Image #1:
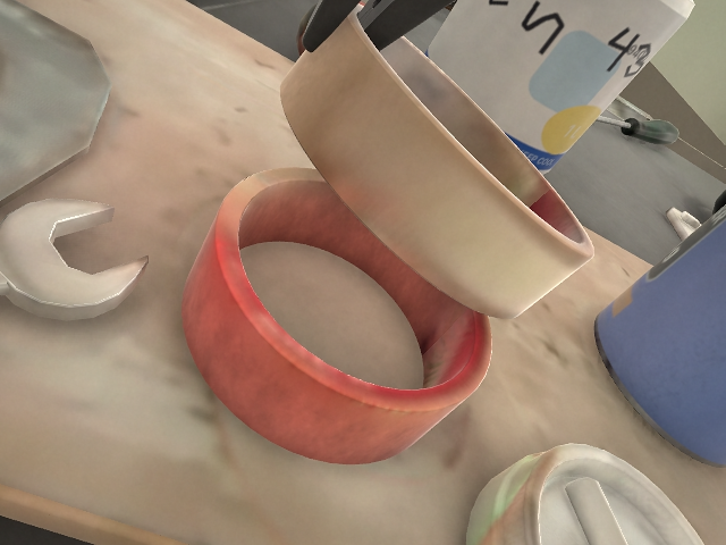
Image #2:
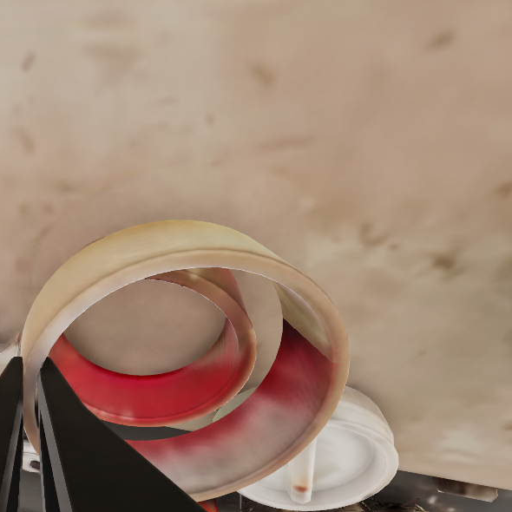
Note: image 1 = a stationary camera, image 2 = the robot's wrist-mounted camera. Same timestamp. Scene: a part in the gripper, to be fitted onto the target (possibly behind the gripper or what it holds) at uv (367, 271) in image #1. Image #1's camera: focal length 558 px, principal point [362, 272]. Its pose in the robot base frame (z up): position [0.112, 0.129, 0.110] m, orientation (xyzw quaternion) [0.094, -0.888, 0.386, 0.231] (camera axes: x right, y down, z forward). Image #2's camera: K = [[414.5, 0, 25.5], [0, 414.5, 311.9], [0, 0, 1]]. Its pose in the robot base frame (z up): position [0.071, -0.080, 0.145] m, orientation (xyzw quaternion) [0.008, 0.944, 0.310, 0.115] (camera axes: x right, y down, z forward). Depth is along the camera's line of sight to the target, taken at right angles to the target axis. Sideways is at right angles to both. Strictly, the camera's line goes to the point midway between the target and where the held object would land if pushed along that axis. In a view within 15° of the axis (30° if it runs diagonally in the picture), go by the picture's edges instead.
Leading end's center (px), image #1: [410, 191]
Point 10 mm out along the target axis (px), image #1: [387, 245]
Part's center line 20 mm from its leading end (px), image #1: [465, 134]
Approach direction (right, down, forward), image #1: [-0.48, 0.64, 0.60]
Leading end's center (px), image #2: [155, 352]
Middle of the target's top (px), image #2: [137, 358]
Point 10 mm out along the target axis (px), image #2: [137, 377]
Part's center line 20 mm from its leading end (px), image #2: [175, 394]
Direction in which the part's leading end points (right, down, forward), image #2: [0.01, -0.48, 0.88]
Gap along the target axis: 16.2 mm
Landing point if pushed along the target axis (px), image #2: [154, 320]
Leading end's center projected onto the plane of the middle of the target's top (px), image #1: [379, 233]
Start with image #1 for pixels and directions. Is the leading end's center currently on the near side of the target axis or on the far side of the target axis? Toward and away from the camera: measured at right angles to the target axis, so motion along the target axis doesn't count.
Far side
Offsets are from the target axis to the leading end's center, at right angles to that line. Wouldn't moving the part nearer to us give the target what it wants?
Yes
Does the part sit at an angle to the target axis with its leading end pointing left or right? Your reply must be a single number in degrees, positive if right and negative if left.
-8
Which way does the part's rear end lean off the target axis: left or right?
Right
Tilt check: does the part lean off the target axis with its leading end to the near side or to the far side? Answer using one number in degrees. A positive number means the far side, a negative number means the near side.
-12
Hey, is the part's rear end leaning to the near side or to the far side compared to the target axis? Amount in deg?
Far side, 12°
